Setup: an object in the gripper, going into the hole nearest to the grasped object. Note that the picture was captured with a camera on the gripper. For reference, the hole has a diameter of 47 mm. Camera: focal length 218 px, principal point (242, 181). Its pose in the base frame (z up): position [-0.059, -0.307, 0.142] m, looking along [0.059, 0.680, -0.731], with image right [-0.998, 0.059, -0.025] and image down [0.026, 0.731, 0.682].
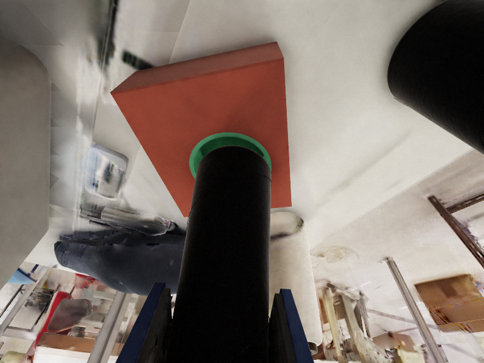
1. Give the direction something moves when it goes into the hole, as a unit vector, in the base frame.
[0.00, 0.00, -1.00]

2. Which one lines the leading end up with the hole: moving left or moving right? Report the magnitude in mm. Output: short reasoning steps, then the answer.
Leading end at (234, 172), hole at (230, 168)
Gap along the axis ≈ 3.0 mm
Pushed straight in, it lands at (234, 169)
Its miss has a component of 4.0 px right
Scale that way ≈ 1.56 px/mm
Offset = 4.0 / 1.56 = 2.6 mm
Answer: Left, 2.6 mm

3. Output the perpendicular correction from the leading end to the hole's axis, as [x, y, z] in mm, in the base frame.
[2.4, -0.9, 0.0]

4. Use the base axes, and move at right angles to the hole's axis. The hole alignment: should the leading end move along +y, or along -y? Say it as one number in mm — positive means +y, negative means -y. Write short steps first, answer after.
Move right ≈ -2.5 mm, along [-0.99, 0.15, 0.00]
Move farther from the camera ≈ -0.5 mm, along [0.15, 0.99, 0.00]
y: -2.5 × 0.15 + -0.5 × 0.99 = -0.9 mm
Answer: -0.9
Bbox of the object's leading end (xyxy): [200, 143, 268, 195]
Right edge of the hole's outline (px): (267, 171)
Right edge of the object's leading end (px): (268, 175)
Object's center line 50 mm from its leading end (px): (227, 243)
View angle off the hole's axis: 40°
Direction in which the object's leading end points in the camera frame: [0.04, -0.69, 0.72]
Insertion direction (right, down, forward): [0.03, -0.68, 0.73]
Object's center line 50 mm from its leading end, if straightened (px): (229, 242)
